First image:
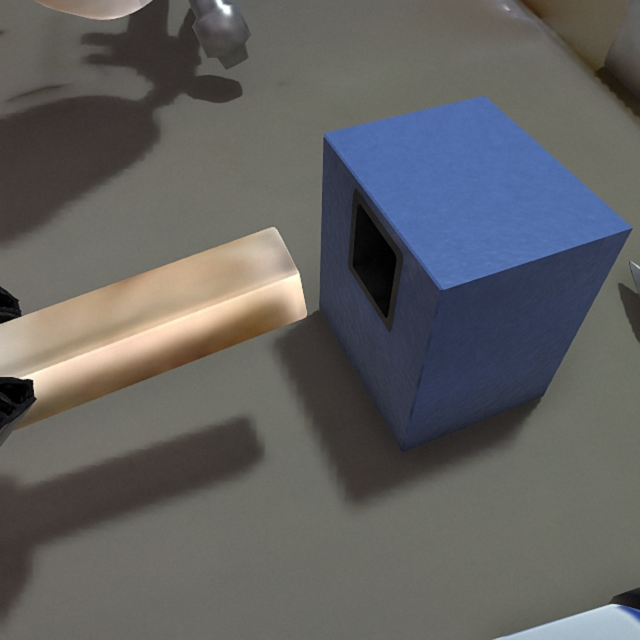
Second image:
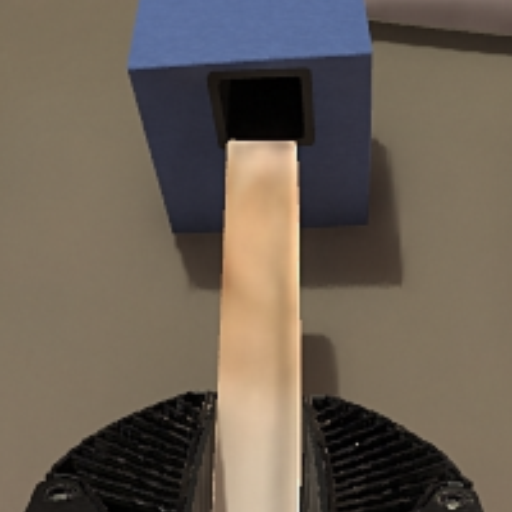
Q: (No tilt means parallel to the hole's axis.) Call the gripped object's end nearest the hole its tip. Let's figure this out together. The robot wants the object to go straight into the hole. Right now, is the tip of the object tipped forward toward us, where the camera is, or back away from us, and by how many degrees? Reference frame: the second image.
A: Forward toward us, 8 degrees.

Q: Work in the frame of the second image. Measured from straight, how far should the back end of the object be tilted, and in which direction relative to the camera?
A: 8°, toward the camera

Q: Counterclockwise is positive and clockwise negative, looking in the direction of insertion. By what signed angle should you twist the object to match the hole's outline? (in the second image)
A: +3°

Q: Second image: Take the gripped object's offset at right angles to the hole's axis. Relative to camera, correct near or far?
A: Far

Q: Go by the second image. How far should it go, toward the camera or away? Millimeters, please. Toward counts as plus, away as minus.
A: -6.1 mm
